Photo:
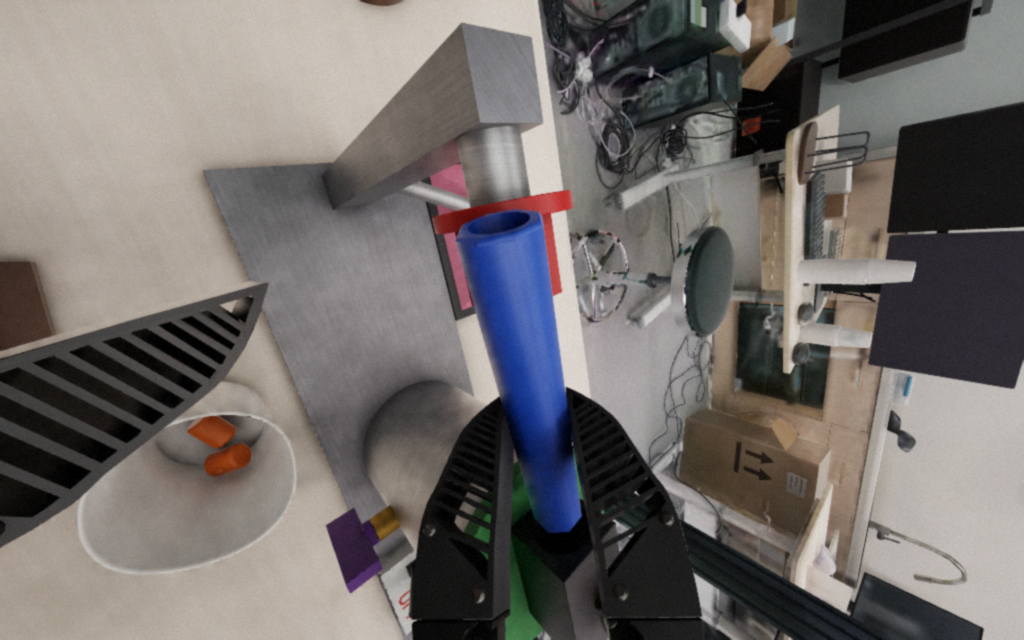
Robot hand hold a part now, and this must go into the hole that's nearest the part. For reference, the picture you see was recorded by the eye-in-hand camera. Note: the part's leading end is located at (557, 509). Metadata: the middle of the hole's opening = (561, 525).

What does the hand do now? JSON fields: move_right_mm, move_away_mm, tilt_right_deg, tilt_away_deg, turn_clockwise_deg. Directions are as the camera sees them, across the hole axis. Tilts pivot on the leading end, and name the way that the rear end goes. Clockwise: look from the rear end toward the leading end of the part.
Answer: {"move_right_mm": 0.2, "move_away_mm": 2.4, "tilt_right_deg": 1, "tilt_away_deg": 15, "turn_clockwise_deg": 0}

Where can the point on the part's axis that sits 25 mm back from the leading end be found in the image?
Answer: (551, 479)

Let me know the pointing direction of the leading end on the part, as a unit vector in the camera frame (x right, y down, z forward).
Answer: [0.18, 0.82, 0.54]

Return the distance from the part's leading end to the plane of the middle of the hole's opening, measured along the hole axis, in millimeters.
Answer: 14

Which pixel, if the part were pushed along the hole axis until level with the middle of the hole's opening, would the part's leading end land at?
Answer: (561, 530)

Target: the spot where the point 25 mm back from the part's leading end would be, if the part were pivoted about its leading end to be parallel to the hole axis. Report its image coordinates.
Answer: (549, 467)
